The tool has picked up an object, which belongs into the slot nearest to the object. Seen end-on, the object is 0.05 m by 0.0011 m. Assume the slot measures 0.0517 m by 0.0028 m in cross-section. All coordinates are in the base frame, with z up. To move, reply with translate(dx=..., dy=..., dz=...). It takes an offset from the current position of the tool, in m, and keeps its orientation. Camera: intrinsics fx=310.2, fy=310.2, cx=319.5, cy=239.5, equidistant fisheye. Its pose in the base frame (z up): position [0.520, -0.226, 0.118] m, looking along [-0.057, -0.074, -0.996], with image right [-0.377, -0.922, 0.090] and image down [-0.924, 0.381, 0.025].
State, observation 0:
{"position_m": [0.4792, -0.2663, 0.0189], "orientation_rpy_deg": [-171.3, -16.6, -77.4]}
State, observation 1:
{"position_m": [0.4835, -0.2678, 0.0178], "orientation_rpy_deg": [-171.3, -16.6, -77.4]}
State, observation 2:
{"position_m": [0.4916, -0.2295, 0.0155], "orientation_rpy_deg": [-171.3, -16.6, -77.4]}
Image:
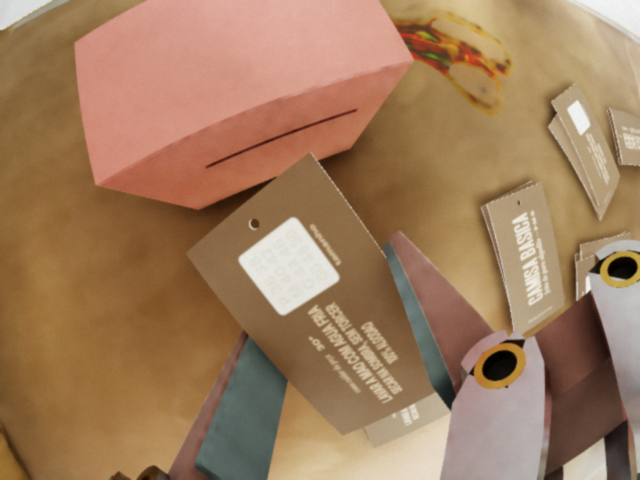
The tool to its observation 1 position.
translate(dx=-0.0081, dy=-0.0383, dz=0.0023)

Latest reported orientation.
[-171.3, -16.6, -77.4]
